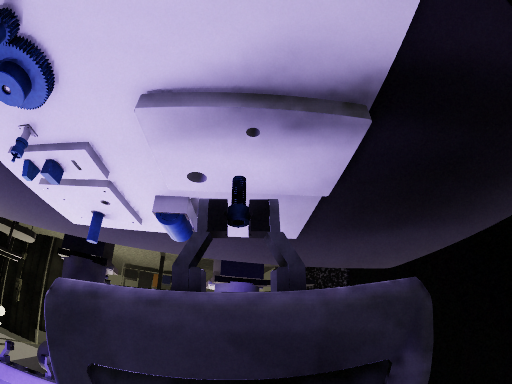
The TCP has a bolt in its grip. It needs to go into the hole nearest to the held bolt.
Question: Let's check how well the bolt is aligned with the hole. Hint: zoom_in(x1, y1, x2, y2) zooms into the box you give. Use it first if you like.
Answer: zoom_in(190, 100, 320, 230)
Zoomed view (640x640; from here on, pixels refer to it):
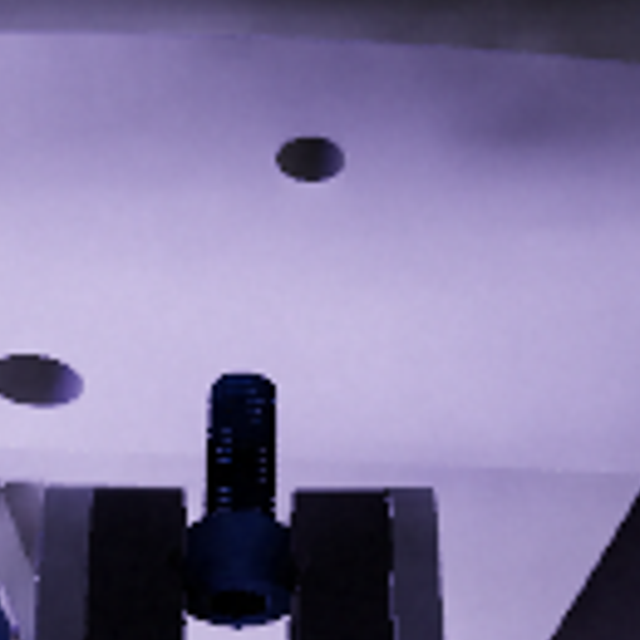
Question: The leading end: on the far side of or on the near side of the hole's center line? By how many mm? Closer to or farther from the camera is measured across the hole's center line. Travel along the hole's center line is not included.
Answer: 2.1 mm to the far side
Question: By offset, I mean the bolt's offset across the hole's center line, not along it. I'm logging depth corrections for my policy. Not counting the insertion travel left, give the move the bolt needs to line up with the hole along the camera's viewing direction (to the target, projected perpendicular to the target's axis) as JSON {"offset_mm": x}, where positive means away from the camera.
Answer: {"offset_mm": -2.1}
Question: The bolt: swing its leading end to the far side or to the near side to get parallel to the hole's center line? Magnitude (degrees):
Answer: 5.1° to the near side
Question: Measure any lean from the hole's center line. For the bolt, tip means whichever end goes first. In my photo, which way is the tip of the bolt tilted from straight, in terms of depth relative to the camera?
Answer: Away from the camera
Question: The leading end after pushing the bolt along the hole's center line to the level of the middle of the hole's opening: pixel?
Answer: [257, 168]
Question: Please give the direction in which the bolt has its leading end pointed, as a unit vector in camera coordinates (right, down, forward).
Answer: [-0.01, -0.83, 0.55]
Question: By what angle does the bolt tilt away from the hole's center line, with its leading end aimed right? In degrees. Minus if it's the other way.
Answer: -1.5
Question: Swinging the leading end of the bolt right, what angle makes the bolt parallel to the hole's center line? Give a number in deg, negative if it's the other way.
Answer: +1.5
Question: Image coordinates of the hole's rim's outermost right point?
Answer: [345, 162]
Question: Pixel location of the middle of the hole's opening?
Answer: [311, 160]
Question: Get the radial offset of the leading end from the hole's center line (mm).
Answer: 7.3
